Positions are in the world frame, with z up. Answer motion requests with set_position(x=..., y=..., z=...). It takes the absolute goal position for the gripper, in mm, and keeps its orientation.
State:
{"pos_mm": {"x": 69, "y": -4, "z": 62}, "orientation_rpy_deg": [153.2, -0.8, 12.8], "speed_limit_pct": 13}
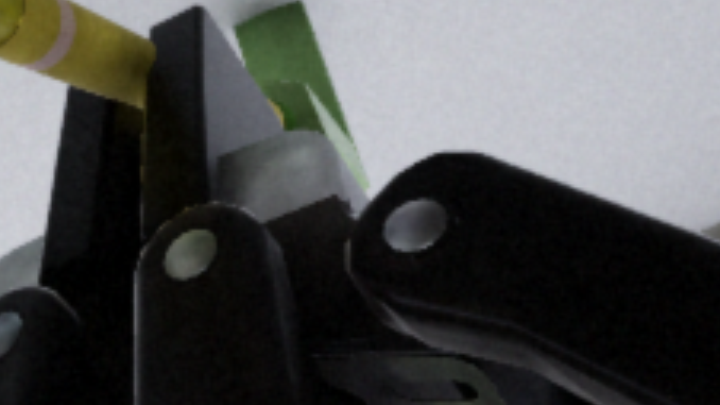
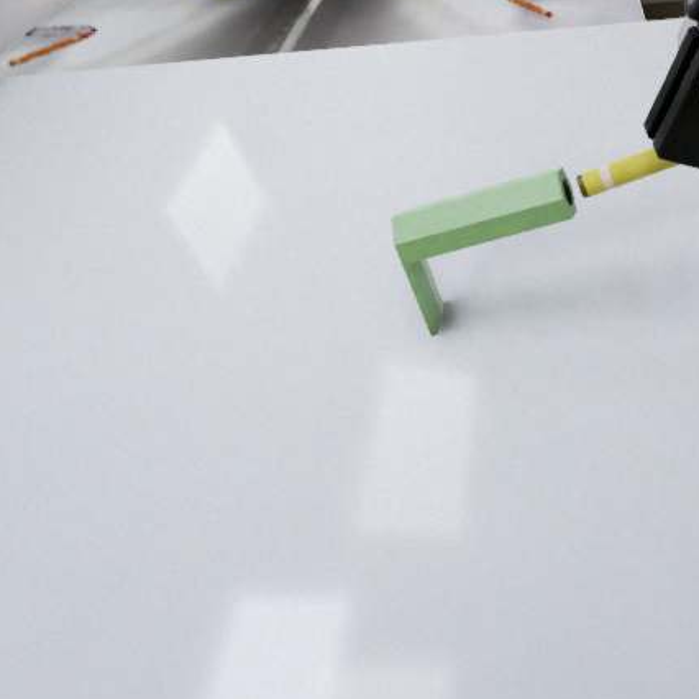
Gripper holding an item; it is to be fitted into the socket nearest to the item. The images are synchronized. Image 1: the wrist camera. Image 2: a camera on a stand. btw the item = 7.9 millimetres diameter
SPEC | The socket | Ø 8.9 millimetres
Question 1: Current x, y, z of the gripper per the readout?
{"x": 69, "y": -4, "z": 62}

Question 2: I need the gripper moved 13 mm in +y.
set_position(x=69, y=9, z=62)
